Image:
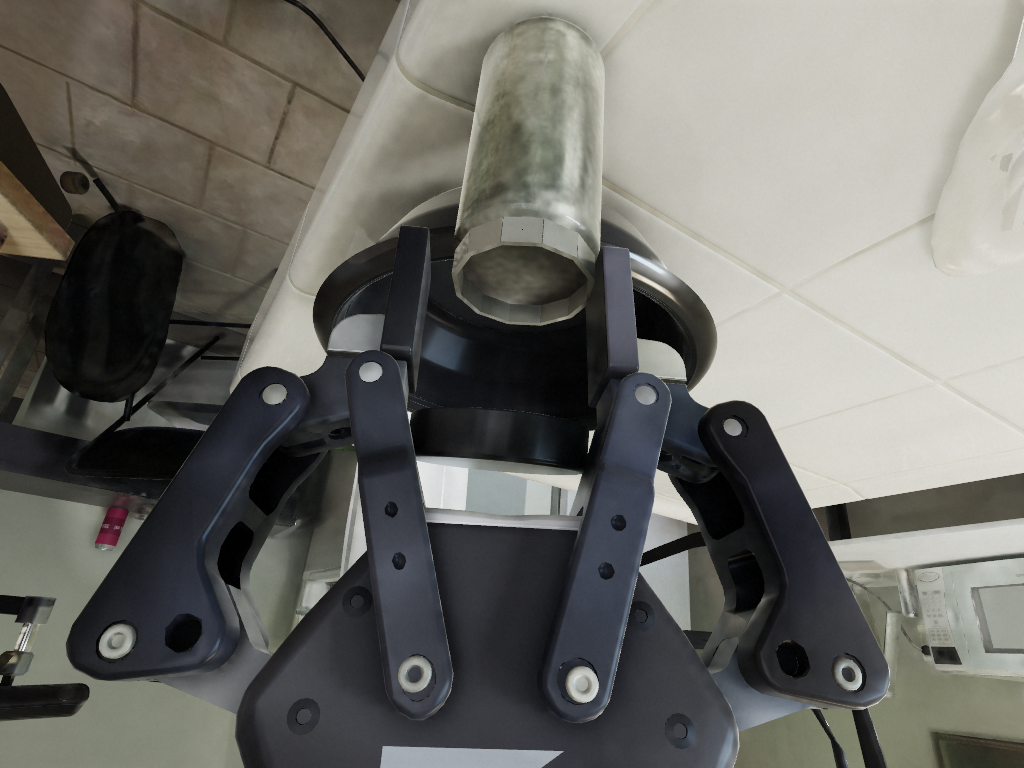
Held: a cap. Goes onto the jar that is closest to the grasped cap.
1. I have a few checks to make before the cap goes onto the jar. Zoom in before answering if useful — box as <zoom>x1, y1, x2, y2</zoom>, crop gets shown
<zoom>330, 240, 660, 570</zoom>
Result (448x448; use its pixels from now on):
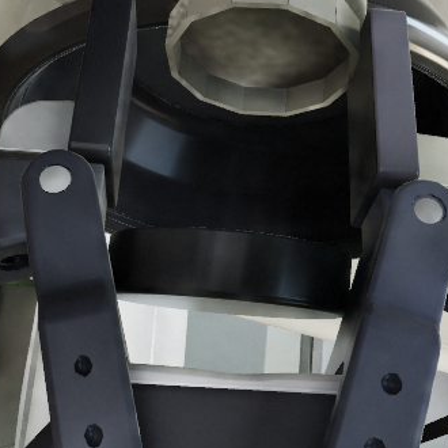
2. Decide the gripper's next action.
Tilt the cap's rear end 14° towards the camera, pivoting on its leading end. Move the cap 3 mm right and 6 mm towards the camera. Then guide it straight on.
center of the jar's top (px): [261, 65]
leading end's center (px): [231, 247]
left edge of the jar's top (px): [165, 56]
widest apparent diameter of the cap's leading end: 242 px
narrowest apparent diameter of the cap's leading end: 33 px
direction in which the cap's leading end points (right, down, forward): [0.09, -0.98, 0.20]
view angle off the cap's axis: 82°
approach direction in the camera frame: [0.08, -0.90, 0.43]
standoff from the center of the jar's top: 37 mm
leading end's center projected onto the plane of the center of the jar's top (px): [247, 81]
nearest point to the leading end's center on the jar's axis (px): [246, 236]
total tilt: 14°
